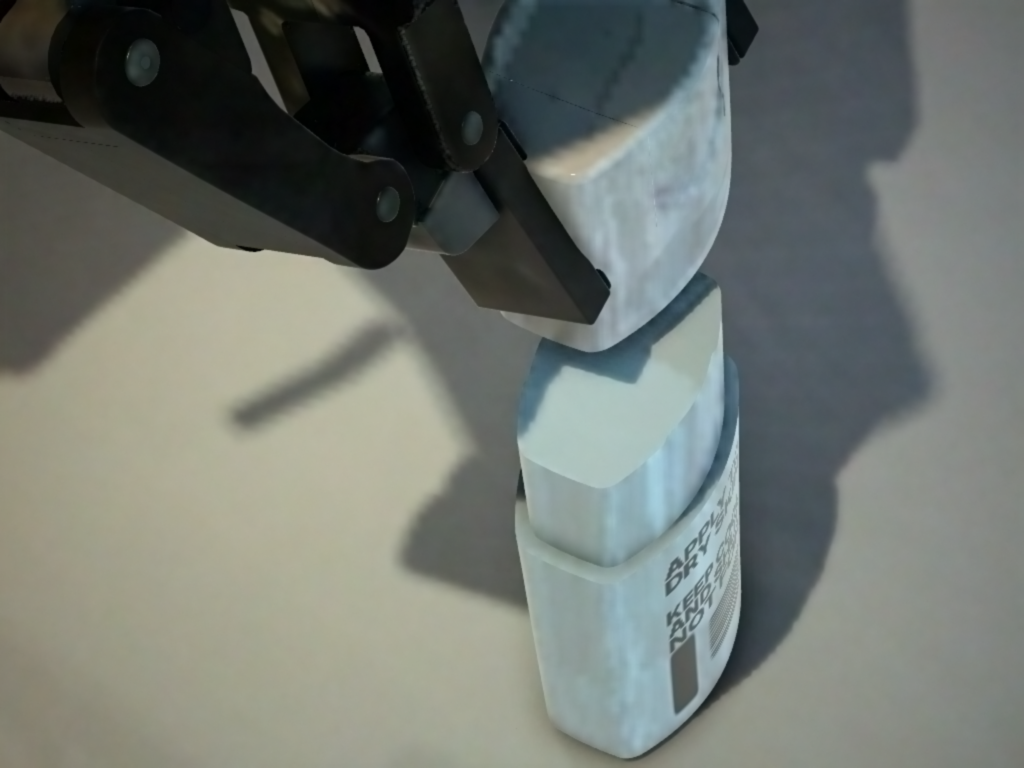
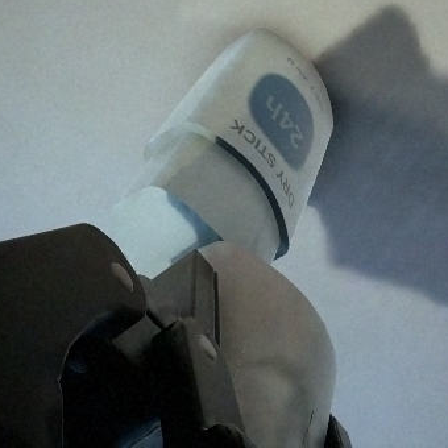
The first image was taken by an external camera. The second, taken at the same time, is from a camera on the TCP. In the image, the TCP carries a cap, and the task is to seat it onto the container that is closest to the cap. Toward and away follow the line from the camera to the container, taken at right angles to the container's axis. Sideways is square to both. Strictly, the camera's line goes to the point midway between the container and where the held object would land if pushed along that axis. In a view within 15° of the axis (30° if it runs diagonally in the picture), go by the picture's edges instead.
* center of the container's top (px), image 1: (619, 365)
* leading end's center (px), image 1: (614, 222)
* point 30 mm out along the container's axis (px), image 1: (609, 259)
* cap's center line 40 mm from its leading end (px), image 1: (597, 64)
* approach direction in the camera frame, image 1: [0.08, 0.48, 0.87]
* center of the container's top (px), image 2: (182, 262)
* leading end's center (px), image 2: (254, 323)
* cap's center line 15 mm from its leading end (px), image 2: (237, 369)
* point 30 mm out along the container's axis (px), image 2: (132, 350)
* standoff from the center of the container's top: 6.6 mm
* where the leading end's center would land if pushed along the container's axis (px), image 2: (262, 304)
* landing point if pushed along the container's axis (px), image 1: (616, 245)
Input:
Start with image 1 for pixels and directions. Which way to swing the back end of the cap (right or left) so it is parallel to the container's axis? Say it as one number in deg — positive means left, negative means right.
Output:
-1
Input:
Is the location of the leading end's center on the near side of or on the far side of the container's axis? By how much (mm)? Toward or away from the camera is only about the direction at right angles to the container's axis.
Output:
far side, 20.8 mm
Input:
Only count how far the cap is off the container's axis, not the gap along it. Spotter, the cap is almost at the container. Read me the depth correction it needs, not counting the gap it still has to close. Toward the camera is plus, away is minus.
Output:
+20.8 mm
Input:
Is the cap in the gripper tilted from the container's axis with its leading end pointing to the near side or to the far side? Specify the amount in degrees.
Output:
near side, 1 deg
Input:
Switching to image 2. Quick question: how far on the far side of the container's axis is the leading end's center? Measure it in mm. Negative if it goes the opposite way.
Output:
1.5
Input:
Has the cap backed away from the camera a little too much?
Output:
Yes
